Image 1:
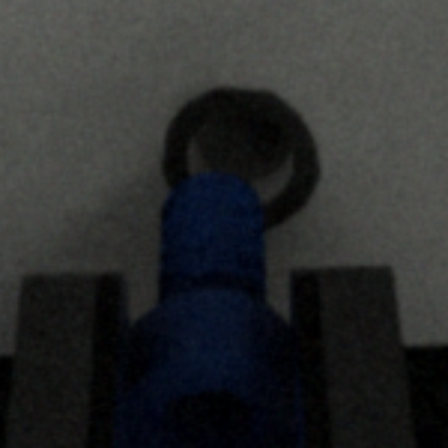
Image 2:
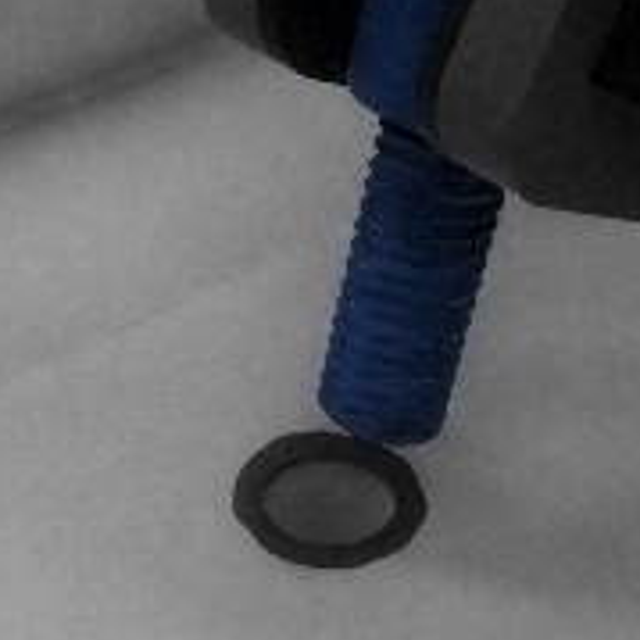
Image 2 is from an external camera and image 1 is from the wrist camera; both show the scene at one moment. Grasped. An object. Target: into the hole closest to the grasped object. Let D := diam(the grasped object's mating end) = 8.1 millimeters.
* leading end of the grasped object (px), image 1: [212, 212]
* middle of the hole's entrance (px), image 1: [239, 162]
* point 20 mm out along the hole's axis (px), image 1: [228, 233]
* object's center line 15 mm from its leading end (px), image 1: [213, 318]
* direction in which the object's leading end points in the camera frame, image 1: [0.02, -0.58, 0.82]
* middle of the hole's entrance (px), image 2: [329, 496]
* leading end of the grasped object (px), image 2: [378, 413]
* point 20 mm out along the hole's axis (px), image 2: [341, 249]
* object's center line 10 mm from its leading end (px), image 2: [413, 270]
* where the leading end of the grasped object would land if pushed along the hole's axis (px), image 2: [372, 499]
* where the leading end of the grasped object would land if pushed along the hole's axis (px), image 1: [217, 186]
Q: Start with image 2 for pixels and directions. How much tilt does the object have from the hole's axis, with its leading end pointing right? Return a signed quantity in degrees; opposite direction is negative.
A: -8
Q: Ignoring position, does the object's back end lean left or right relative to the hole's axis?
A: right
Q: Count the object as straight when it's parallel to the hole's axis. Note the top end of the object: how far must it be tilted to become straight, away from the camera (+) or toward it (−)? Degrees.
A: -12°
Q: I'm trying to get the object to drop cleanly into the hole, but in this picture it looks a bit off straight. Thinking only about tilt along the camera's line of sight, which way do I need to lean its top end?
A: Toward the camera
